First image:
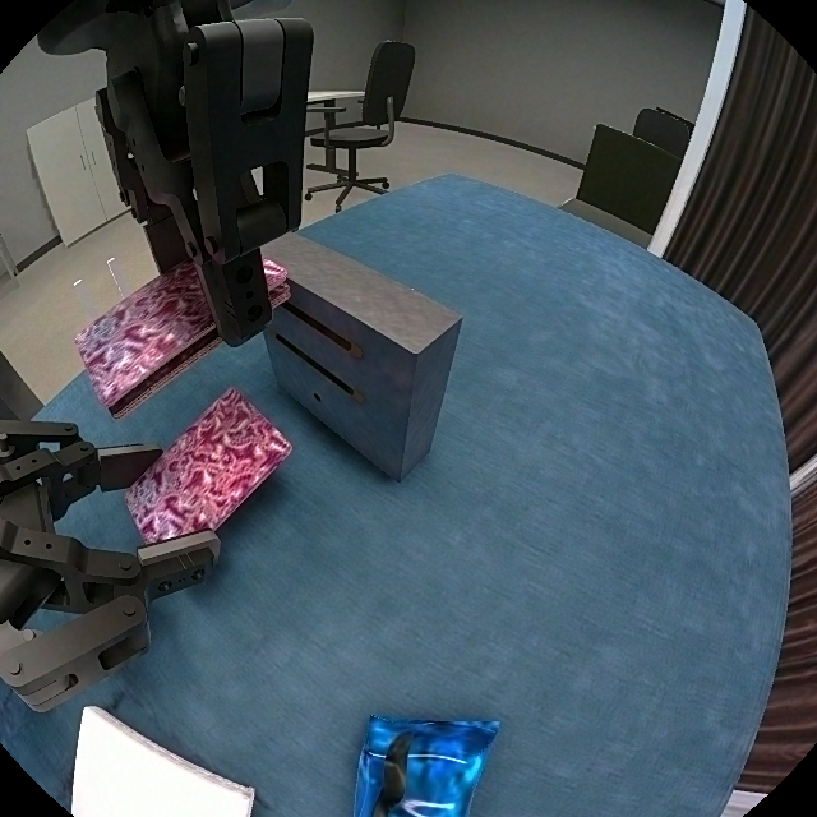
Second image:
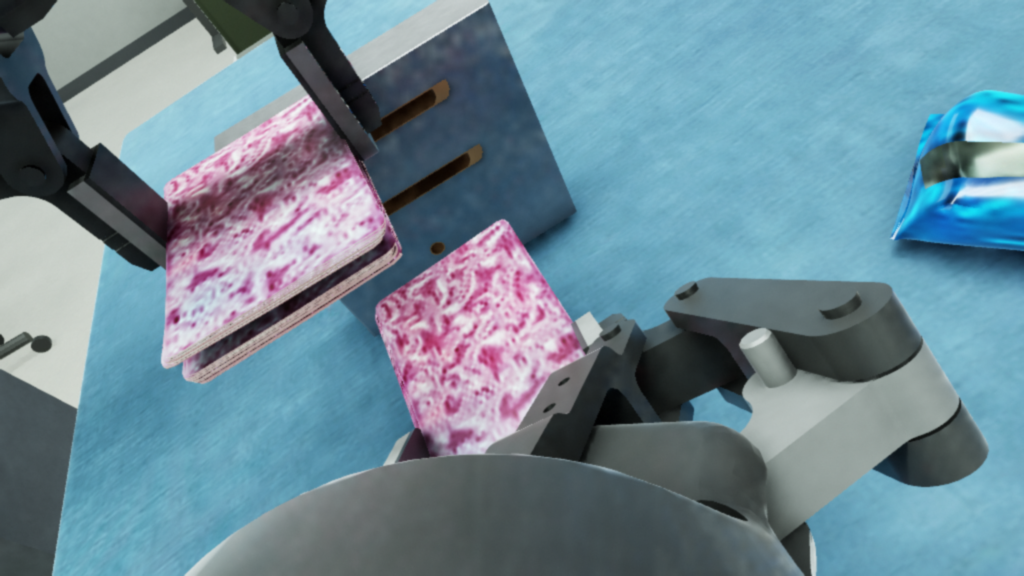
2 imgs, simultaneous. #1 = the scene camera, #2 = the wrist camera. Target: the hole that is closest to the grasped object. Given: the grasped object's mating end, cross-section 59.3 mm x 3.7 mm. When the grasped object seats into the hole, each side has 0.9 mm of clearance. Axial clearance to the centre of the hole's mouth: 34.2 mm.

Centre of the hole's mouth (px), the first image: (310, 361)
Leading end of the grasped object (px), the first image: (260, 413)
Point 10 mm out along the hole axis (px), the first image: (295, 372)
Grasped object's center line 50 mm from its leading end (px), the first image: (188, 483)
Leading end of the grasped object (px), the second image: (438, 264)
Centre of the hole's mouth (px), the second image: (403, 198)
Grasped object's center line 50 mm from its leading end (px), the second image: (491, 374)
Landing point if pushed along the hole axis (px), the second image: (413, 217)
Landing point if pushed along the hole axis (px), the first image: (311, 373)

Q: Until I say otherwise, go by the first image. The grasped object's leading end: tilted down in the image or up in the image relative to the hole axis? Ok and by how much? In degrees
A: Up, 4.5°

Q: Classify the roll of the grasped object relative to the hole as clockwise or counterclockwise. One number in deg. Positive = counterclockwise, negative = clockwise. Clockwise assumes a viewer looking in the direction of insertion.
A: +5.2

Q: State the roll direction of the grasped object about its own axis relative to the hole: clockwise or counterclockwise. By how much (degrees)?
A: Counterclockwise, 5.2°

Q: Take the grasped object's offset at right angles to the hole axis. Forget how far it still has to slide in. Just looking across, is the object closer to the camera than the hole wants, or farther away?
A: farther away

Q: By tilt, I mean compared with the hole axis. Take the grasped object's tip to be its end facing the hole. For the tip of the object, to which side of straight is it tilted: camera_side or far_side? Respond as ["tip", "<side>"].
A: ["tip", "camera_side"]

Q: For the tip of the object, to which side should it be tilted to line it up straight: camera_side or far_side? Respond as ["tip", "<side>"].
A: ["tip", "far_side"]

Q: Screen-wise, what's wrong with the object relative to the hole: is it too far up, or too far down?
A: It's too far down on the screen.
